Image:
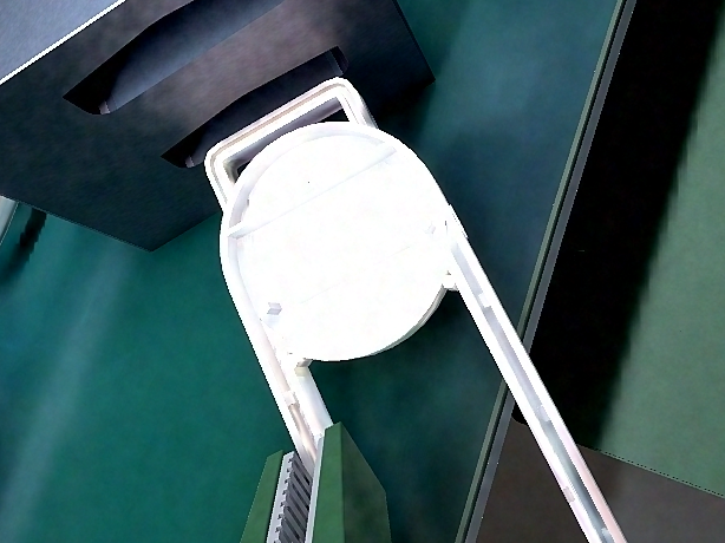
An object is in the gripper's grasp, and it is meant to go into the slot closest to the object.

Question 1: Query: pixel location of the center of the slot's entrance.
(254, 109)

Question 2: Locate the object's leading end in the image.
(276, 118)

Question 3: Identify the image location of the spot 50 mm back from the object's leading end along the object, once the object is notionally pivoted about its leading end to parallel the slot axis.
(349, 267)

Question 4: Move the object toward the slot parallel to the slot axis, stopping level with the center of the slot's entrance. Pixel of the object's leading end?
(269, 101)

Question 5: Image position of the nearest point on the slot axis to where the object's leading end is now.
(262, 125)

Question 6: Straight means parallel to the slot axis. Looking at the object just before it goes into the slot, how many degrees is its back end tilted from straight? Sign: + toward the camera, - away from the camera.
-7.6°

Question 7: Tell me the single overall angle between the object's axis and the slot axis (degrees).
7.6 degrees
